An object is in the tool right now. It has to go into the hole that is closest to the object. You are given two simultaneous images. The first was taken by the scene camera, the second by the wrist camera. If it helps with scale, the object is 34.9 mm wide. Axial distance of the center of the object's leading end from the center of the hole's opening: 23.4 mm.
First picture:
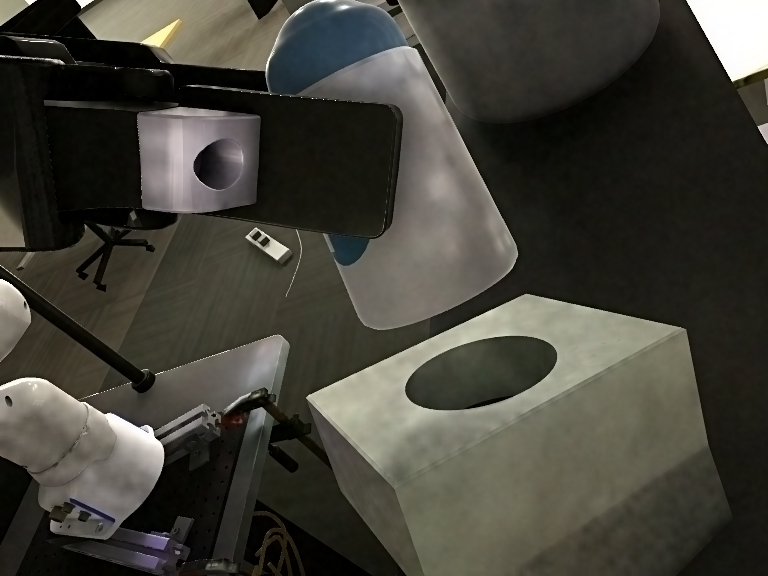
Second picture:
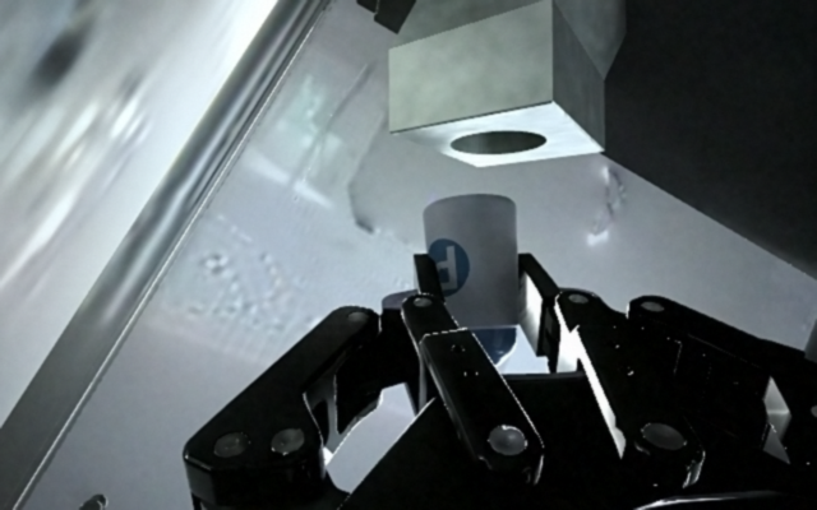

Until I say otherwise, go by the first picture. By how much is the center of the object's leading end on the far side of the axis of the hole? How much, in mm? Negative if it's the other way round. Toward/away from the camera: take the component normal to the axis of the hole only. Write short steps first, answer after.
The first picture: leading end at (441, 293), hole at (479, 369)
The second picture: leading end at (468, 205), hole at (497, 143)
Let g be the gap along the axis, d the offset away from the first picture's camera, and s the offset to the right in the first picture
s ≈ -3.0 mm
In the first picture it looks 16.8 mm out along the axis: 0.91 g + 0.41 d = 16.8
In the second picture it looks -10.8 mm across the axis (right is positive): 1.0 d - 0.05 s = -10.8
Solving: g = 23.4 mm, d = -11.0 mm
Final answer: -11.0
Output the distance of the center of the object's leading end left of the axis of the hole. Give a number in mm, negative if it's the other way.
3.0
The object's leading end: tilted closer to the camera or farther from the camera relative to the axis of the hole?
closer
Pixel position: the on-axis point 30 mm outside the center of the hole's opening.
(443, 247)
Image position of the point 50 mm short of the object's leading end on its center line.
(333, 61)
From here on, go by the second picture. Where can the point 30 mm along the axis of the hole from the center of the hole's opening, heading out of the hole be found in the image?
(497, 223)
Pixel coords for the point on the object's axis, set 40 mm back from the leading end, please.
(475, 312)
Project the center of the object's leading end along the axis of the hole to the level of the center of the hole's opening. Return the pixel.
(468, 143)
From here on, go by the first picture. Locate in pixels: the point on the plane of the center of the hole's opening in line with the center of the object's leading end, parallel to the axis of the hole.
(471, 393)
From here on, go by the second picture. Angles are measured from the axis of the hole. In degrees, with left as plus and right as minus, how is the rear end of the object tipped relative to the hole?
-4°
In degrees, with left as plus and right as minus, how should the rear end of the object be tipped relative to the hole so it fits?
+4°
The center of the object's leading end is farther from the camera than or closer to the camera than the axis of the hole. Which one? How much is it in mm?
closer, 3.2 mm
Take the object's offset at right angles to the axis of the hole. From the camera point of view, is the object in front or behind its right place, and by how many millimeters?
In front, 3.2 mm
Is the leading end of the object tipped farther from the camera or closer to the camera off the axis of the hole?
farther
